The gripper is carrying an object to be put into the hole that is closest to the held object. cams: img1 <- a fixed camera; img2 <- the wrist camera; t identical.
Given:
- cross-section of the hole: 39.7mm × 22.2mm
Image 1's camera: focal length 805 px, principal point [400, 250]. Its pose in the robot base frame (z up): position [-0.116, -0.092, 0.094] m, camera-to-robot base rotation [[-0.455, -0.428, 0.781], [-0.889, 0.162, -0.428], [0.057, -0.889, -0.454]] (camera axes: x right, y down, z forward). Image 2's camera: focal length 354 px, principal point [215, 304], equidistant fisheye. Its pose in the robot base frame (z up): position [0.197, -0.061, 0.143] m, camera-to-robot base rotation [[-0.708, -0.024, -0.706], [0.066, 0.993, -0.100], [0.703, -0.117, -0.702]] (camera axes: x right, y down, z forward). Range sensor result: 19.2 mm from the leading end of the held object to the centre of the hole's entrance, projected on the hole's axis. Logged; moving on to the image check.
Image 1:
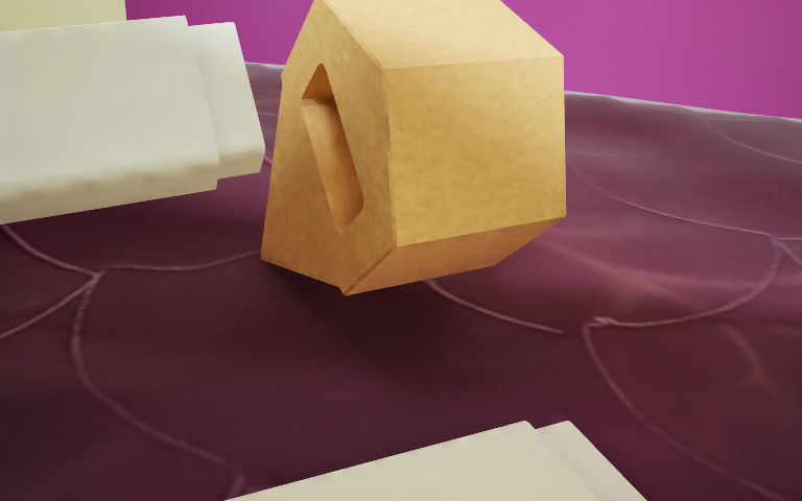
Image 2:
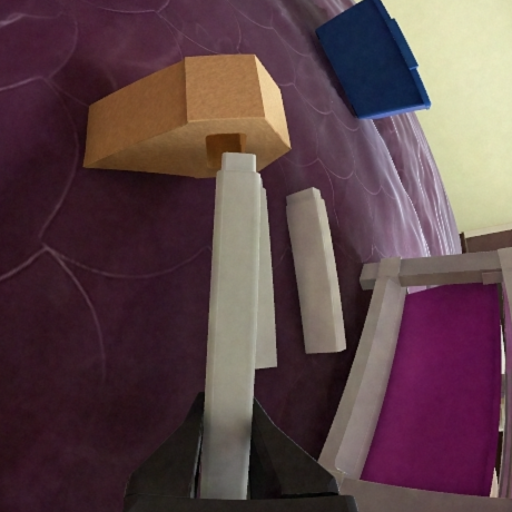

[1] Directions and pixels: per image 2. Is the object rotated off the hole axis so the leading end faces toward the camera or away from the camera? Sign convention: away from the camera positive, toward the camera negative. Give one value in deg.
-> +1

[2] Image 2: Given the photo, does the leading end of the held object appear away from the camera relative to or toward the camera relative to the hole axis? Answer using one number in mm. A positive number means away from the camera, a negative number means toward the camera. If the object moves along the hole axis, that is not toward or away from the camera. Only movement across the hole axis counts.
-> -13.7

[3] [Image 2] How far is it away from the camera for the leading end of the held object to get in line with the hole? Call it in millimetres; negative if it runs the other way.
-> +13.7

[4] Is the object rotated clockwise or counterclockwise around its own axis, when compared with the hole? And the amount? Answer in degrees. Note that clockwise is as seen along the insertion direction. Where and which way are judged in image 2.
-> clockwise, 1°

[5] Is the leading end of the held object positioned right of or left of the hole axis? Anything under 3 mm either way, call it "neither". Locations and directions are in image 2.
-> right

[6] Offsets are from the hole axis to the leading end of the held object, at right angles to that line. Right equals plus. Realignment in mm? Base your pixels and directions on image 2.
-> -5.3 mm

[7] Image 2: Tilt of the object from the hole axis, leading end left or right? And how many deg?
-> right, 7°

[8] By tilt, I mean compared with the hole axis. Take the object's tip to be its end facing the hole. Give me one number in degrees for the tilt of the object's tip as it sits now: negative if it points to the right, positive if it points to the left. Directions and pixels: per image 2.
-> -7°
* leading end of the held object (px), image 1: [246, 98]
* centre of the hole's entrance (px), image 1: [330, 149]
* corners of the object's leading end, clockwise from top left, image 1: [233, 18], [266, 148], [259, 175], [228, 53]
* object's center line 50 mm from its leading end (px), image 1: [22, 126]
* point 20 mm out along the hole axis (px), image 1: [253, 158]
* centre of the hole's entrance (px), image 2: [225, 151]
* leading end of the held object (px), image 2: [236, 169]
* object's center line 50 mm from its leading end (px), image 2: [233, 261]
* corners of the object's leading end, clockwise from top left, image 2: [222, 152], [256, 154], [249, 184], [220, 182]
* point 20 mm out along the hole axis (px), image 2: [228, 182]
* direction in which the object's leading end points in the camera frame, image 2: [0.05, -0.99, 0.11]
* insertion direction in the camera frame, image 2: [-0.07, -0.99, 0.10]
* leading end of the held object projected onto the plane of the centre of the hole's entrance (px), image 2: [233, 138]
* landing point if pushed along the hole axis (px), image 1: [320, 92]

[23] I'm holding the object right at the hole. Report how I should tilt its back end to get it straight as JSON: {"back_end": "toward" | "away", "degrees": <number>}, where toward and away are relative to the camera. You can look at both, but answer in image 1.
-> {"back_end": "toward", "degrees": 6}
